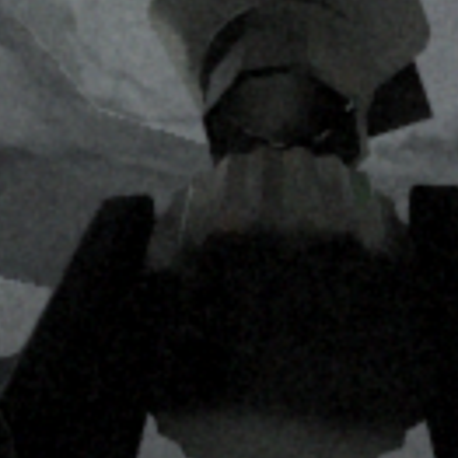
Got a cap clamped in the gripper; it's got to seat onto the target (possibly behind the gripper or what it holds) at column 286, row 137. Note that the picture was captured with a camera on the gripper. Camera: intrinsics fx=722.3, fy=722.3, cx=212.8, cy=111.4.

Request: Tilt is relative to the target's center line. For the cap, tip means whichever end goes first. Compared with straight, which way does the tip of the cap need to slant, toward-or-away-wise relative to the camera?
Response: Toward the camera
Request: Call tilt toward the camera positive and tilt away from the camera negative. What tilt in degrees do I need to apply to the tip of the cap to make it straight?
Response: +12°
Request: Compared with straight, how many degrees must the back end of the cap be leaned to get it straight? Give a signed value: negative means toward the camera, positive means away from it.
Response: +12°
